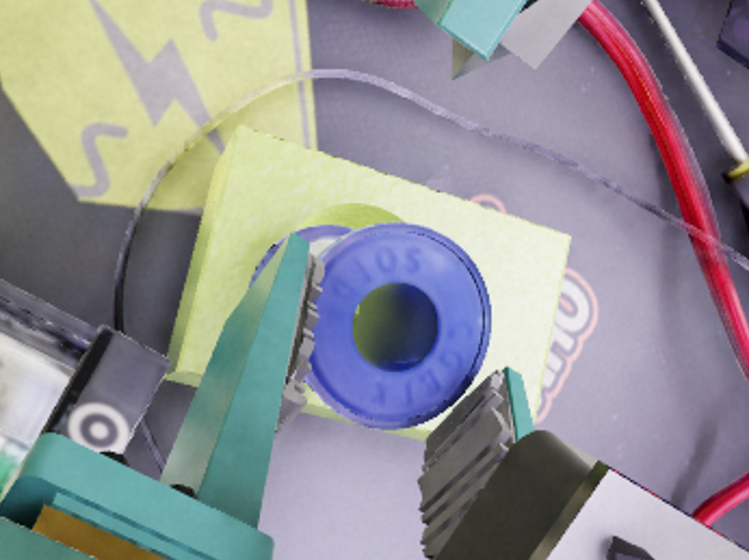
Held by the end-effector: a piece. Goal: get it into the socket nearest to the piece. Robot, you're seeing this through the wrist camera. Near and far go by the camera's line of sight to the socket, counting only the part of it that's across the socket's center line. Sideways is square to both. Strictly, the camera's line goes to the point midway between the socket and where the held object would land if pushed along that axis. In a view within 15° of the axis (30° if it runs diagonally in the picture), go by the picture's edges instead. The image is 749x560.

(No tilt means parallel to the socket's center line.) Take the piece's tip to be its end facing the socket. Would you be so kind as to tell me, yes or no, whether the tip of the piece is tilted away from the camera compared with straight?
Yes
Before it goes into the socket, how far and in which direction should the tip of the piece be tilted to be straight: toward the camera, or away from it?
6° toward the camera
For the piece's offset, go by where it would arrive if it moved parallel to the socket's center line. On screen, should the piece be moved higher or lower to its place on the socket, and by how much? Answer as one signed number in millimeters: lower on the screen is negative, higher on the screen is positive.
+1.3 mm
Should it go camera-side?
No.
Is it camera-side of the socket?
Yes.
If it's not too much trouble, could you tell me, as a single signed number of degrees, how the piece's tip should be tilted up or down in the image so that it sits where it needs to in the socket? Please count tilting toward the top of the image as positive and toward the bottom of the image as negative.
-11°
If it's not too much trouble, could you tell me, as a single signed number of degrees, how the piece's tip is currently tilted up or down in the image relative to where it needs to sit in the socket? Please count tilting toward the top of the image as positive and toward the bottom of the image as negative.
+11°
